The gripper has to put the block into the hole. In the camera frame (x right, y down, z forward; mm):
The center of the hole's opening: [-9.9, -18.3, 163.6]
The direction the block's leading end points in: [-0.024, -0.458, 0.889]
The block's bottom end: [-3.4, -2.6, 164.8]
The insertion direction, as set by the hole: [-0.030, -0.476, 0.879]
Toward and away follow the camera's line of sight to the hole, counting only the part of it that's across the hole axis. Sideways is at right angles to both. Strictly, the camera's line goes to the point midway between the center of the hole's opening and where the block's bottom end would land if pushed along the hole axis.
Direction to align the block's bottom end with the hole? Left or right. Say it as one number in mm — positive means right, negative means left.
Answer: -6.7

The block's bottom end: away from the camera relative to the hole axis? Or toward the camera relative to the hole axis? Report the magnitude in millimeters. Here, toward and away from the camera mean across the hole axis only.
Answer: 14.2 mm away

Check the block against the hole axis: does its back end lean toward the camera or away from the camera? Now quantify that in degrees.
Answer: 1.2° toward

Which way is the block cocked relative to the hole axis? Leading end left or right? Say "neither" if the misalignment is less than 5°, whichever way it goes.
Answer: neither
